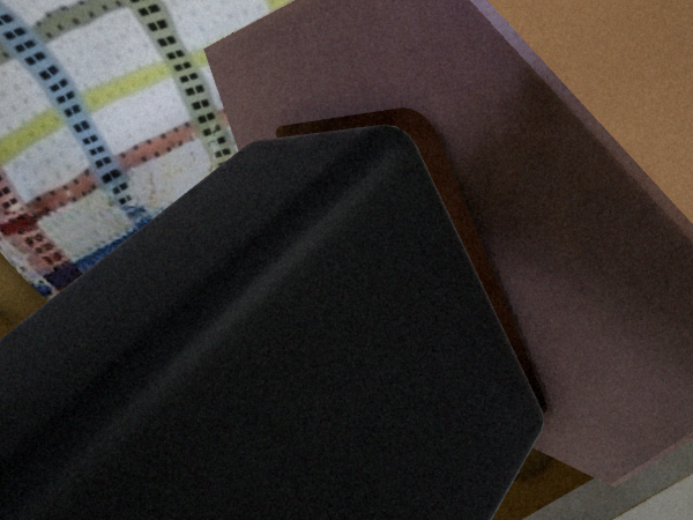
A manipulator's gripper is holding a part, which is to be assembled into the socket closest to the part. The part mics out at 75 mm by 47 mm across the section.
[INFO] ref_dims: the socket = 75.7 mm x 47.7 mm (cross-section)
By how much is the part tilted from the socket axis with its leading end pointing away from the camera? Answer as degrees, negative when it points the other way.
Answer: -1

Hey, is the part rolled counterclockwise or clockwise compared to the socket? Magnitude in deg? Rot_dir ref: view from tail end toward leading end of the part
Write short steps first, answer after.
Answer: Across its leading end, its midline runs from (321, 129) to (466, 381)
Matched to the socket, that would run from (321, 129) to (467, 381)
So it's rolled about 0°
Answer: 0°

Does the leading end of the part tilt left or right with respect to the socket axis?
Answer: Left

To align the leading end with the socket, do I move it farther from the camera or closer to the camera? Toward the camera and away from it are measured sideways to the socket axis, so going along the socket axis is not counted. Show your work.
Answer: Leading end at (406, 277), socket at (410, 272)
Gap along the axis ≈ 3.2 mm
Pushed straight in, it lands at (415, 267)
Its miss has a component of 7.6 px closer to the camera
Scale that way ≈ 2.16 px/mm
Offset = 7.6 / 2.16 = 3.5 mm
Answer: Farther
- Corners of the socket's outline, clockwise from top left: (269, 127), (425, 103), (552, 419), (402, 356)
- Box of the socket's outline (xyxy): [269, 103, 552, 419]
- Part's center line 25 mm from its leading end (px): (329, 368)
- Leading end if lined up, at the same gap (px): (401, 282)
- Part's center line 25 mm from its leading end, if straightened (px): (325, 363)
